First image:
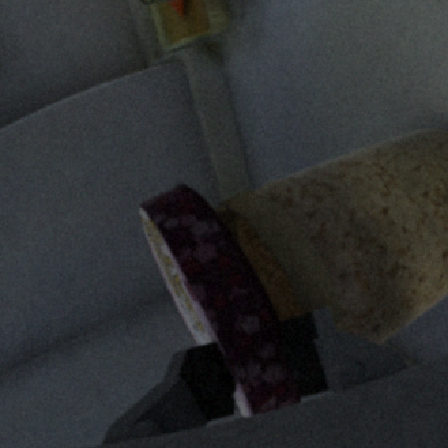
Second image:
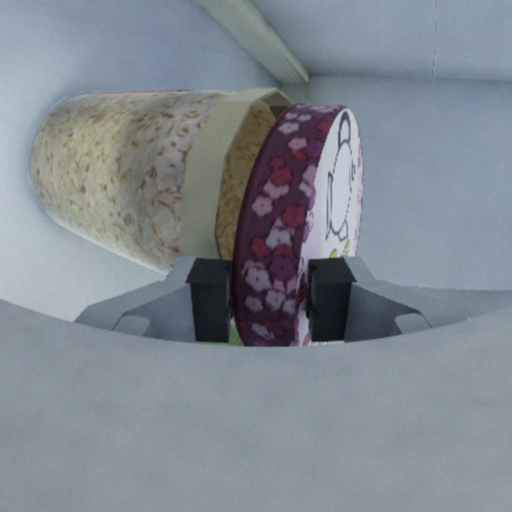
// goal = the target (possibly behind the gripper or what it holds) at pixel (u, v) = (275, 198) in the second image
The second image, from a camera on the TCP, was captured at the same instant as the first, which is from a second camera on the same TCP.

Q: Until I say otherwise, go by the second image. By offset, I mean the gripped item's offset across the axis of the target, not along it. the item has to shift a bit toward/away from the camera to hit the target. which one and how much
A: away, 6 mm
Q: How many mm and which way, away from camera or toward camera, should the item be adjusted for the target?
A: 6 mm away from the camera.
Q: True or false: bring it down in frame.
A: False
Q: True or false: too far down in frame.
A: True
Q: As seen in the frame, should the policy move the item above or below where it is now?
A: Above
